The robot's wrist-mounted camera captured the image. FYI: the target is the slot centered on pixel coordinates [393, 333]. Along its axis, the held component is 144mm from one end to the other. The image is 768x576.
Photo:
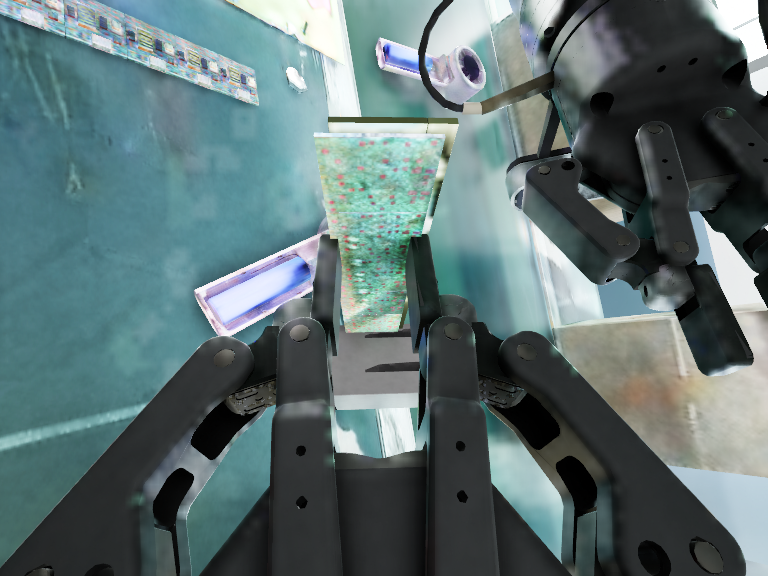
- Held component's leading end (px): (374, 328)
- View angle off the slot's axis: 20 deg
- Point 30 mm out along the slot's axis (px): (397, 313)
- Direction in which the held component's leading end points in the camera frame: [-0.04, 0.43, 0.90]
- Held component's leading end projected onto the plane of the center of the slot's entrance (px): (374, 329)
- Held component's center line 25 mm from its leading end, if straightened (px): (375, 312)
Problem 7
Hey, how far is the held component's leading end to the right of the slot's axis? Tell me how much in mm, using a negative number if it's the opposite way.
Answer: -12
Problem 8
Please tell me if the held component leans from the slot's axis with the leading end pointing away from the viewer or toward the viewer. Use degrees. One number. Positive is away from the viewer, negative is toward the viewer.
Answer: 1
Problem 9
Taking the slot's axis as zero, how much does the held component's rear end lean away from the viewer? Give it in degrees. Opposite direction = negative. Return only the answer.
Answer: -1
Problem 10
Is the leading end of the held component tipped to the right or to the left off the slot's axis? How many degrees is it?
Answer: 0 deg
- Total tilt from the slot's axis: 1 deg
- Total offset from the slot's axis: 12 mm
